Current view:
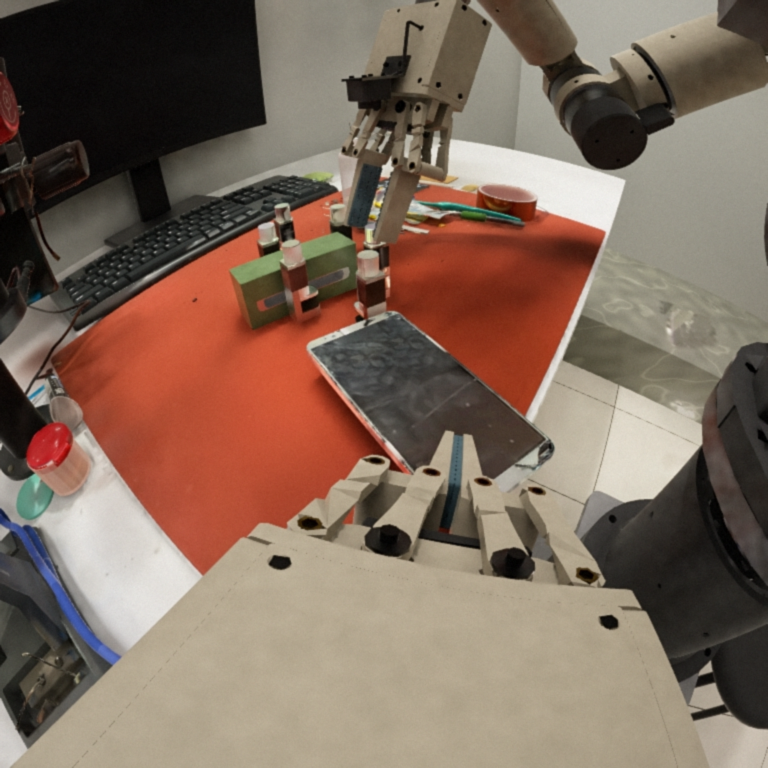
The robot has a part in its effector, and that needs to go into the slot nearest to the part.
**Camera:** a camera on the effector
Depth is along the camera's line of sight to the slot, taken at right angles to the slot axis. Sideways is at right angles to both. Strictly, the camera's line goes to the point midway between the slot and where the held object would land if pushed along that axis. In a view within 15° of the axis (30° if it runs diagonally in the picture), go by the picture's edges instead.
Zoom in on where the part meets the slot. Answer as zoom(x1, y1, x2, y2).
zoom(230, 210, 620, 600)
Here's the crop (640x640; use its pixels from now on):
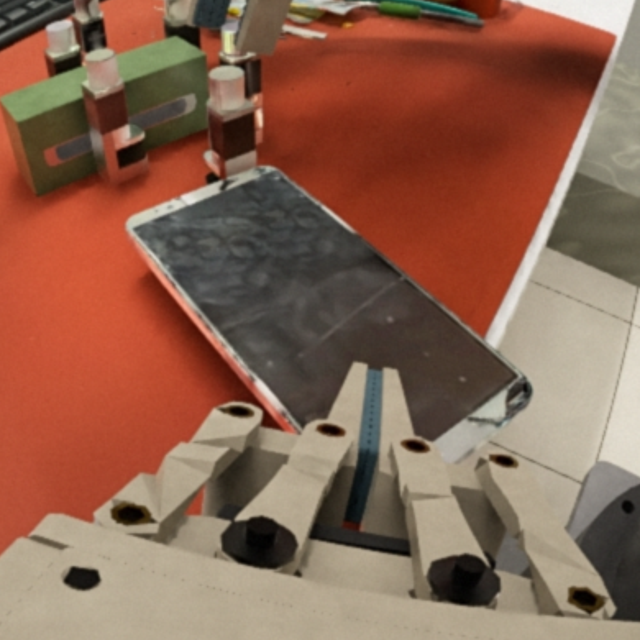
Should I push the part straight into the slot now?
Not yet. Move the part 3.1 mm farther from the camera. Then push it straight in.
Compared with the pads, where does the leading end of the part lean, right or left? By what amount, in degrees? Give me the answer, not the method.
48.2 deg left
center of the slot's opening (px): (123, 128)
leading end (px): (198, 195)
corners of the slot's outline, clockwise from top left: (54, 147), (185, 97), (187, 112), (58, 162)
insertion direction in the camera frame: [-0.58, -0.57, 0.58]
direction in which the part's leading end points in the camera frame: [-0.56, -0.58, 0.59]
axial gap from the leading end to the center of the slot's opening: 77.9 mm
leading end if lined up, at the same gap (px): (201, 199)
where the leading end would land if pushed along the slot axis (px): (120, 125)
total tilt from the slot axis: 1.5 deg
